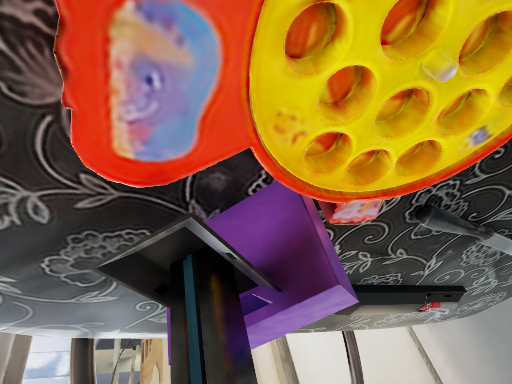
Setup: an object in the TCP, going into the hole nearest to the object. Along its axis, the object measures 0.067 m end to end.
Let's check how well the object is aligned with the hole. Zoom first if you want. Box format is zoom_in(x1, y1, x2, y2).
zoom_in(120, 134, 370, 384)
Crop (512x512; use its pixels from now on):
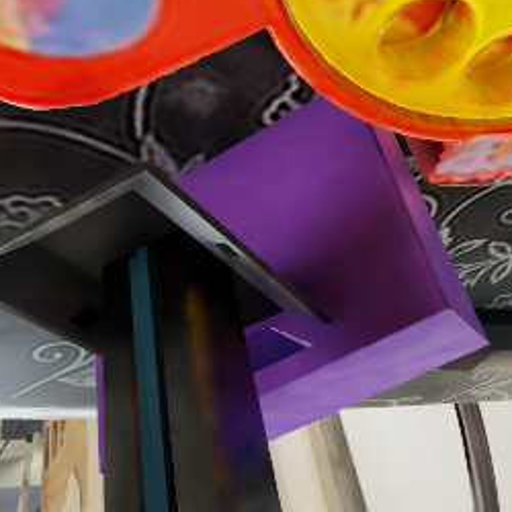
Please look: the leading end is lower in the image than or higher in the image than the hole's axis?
higher
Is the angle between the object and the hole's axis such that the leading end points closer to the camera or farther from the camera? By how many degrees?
farther, 1 degree
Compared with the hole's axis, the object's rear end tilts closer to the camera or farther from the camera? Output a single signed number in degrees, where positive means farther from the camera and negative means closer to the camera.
-1
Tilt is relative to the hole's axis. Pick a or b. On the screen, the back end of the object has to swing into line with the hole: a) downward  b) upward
a
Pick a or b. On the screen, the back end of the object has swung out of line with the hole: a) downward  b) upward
b
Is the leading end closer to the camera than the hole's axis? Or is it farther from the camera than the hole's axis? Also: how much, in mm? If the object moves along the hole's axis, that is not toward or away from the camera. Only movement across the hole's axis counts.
closer, 3.1 mm
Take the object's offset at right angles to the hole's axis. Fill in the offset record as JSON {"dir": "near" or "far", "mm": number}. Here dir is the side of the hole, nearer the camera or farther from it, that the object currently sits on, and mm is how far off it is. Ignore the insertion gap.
{"dir": "near", "mm": 3.1}
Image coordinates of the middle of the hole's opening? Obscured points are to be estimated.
[230, 363]
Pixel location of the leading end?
[248, 340]
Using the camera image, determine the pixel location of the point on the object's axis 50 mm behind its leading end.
[105, 245]
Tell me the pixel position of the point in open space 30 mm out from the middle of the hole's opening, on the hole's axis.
[144, 326]
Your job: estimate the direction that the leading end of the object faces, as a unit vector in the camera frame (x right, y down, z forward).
[0.46, 0.56, 0.69]
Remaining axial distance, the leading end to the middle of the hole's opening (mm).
1.6 mm
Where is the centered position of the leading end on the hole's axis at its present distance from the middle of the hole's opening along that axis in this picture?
[226, 362]
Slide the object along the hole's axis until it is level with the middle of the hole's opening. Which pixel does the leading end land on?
[251, 342]
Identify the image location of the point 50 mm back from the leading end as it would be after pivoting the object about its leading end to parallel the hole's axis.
[90, 264]
